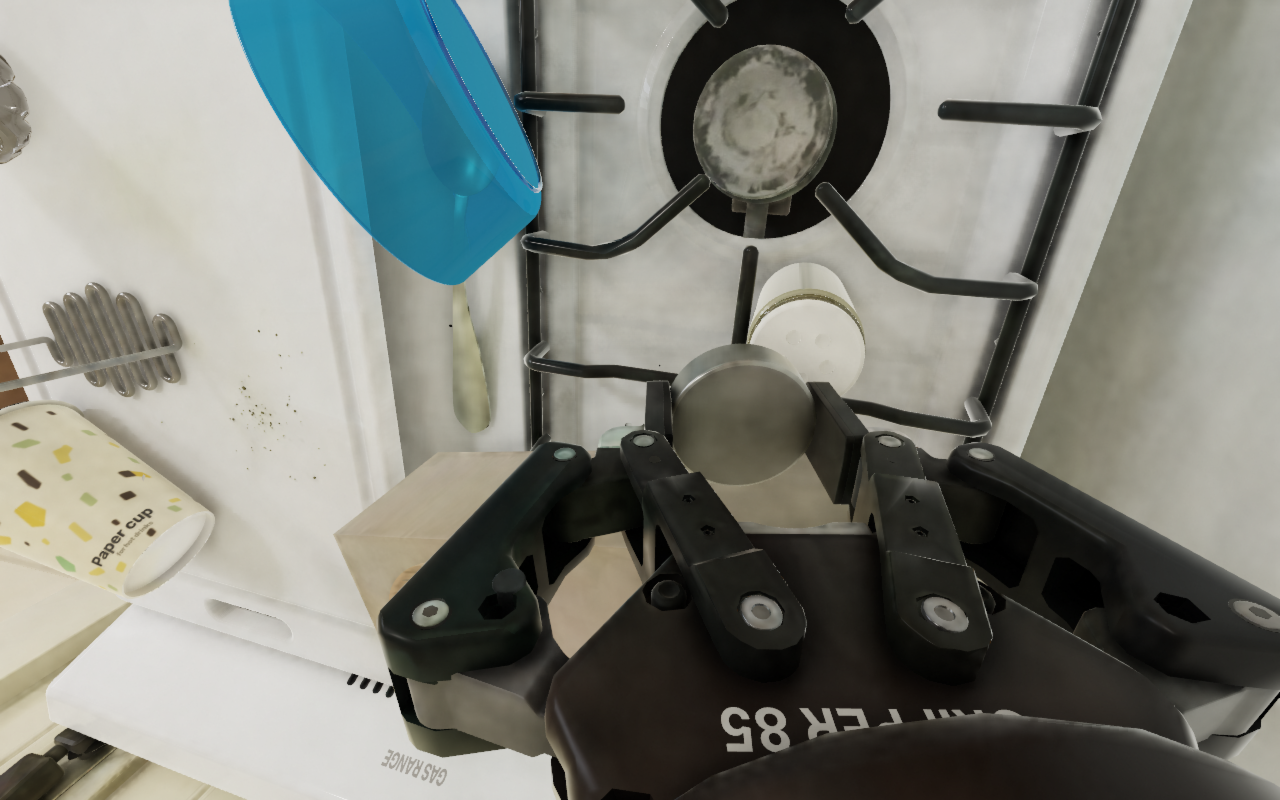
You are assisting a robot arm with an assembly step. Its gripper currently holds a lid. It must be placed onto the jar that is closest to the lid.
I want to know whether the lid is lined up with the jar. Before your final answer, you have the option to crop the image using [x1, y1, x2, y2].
[560, 200, 920, 560]
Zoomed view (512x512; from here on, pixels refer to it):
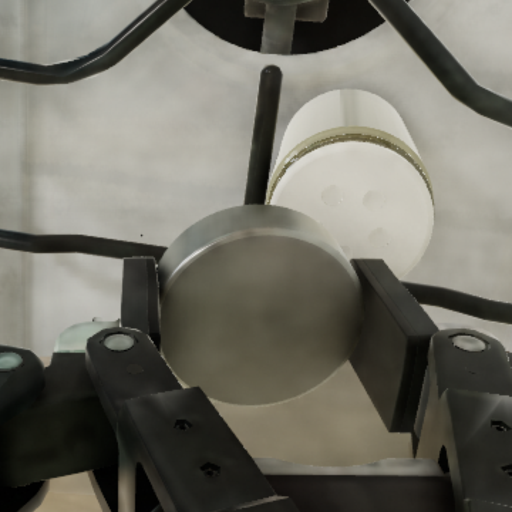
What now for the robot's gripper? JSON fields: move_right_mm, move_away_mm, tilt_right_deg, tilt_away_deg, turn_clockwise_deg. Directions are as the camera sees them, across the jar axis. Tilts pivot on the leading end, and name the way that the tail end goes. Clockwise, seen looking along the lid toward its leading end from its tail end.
{"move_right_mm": 20.9, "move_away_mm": -9.8, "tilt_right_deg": -15, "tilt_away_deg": -7, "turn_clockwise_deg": 0}
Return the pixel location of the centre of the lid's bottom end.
[249, 294]
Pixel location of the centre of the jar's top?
[348, 223]
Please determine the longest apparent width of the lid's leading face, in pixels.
200
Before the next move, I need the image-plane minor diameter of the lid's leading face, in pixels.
168
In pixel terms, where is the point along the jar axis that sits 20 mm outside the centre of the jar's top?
[350, 250]
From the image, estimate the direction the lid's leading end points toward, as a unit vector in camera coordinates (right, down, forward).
[0.01, -0.49, 0.87]
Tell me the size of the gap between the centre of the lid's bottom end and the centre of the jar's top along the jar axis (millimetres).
28.0
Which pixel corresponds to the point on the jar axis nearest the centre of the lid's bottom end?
[351, 262]
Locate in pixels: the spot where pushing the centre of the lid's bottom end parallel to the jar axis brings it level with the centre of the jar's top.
[259, 253]
